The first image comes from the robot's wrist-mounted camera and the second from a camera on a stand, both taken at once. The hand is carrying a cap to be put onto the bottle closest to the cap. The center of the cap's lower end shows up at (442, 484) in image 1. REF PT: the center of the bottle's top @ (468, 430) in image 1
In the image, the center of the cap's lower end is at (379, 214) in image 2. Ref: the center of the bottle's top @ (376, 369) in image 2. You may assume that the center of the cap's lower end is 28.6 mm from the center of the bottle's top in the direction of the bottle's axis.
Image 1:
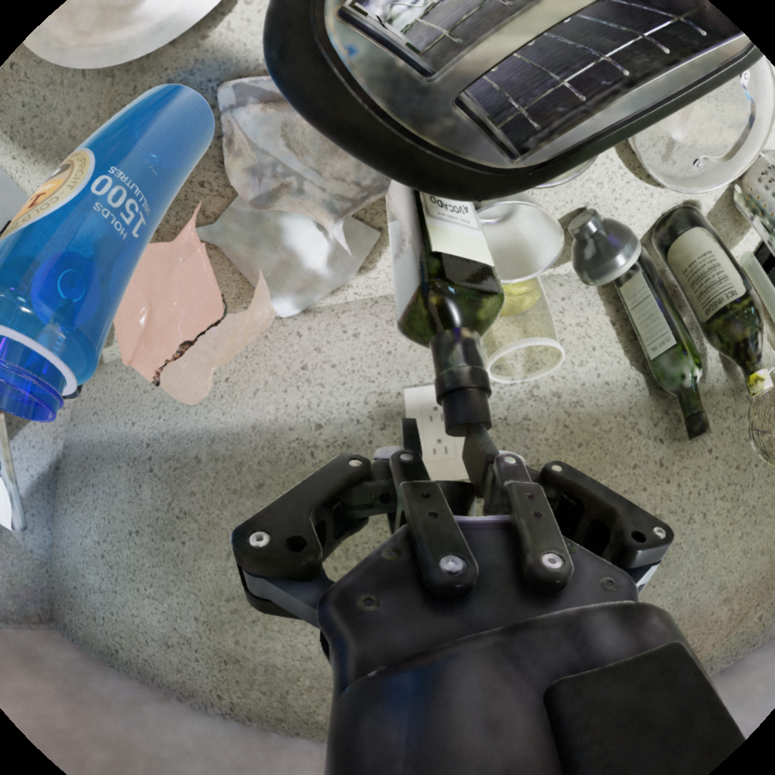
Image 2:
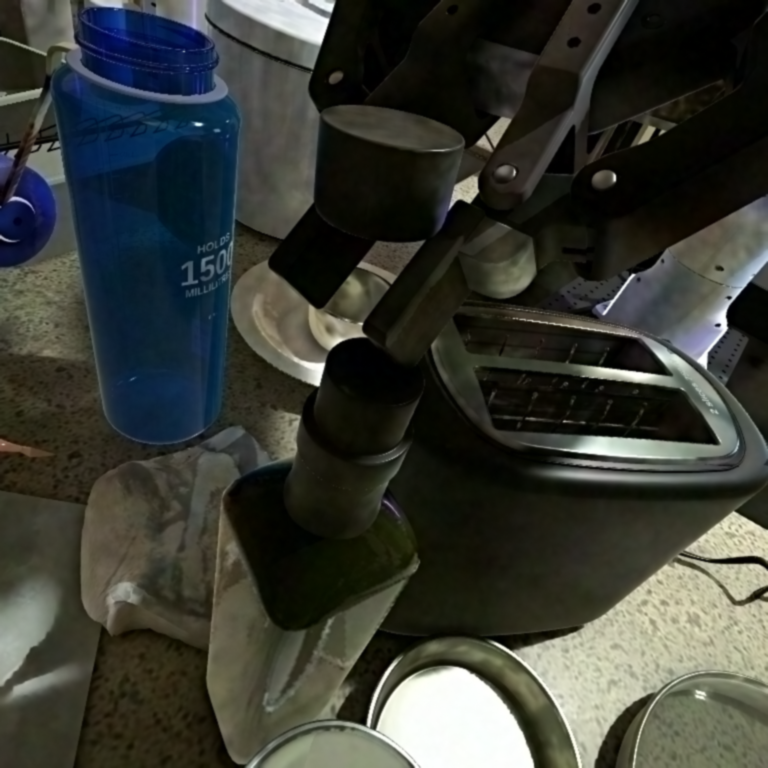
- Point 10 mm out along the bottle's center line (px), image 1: (471, 448)
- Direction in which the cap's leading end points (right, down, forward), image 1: [0.06, -0.91, 0.40]
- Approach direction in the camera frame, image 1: [-0.05, -0.90, 0.43]
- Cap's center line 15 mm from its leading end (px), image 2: (390, 145)
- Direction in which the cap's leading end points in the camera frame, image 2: [-0.16, 0.75, 0.64]
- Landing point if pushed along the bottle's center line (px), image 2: (351, 314)
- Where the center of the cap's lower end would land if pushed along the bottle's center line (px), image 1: (436, 425)
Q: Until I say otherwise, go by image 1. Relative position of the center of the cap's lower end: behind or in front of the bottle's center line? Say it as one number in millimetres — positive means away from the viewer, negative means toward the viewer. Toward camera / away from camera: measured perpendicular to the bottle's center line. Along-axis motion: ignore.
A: -14.3
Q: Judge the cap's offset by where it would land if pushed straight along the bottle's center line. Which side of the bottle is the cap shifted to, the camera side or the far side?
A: The camera side, 14.3 mm.
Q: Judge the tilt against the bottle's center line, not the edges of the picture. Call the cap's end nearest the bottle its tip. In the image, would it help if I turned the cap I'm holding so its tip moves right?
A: No
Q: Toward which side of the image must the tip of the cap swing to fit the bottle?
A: Left
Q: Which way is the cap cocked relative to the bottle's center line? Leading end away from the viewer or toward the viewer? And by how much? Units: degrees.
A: Toward, 0.1°
